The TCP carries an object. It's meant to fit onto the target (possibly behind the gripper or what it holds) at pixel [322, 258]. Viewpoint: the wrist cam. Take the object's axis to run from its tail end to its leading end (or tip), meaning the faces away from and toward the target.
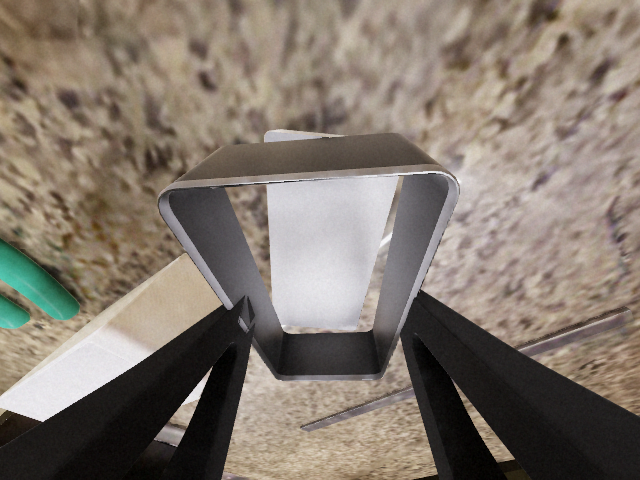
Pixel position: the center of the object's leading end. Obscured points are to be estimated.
(321, 275)
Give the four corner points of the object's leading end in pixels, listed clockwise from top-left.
(205, 146), (416, 130), (373, 332), (283, 334)
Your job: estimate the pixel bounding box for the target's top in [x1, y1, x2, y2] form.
[262, 128, 410, 331]
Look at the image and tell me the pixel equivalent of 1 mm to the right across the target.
2.1
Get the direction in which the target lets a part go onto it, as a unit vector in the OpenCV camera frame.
[0.03, -0.50, 0.86]
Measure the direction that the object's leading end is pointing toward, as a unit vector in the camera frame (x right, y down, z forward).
[0.01, -0.65, 0.76]
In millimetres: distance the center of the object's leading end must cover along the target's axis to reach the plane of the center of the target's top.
12 mm
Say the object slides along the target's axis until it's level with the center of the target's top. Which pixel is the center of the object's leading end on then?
(322, 258)
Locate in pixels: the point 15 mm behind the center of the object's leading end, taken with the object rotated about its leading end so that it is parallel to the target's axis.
(321, 304)
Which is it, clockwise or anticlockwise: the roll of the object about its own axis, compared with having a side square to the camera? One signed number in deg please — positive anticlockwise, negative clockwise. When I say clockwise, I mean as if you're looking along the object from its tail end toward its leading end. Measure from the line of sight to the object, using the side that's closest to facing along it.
4
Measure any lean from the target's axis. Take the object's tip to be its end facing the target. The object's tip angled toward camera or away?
toward
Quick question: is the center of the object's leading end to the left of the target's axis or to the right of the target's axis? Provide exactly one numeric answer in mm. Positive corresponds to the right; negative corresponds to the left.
0
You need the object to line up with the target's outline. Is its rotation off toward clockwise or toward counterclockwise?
It's off toward counterclockwise.
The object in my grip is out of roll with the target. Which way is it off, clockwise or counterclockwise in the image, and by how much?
Counterclockwise, by 9°.
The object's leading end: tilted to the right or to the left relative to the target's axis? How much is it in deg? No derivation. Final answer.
1° left
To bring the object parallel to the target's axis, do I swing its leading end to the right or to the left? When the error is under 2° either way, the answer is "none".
none
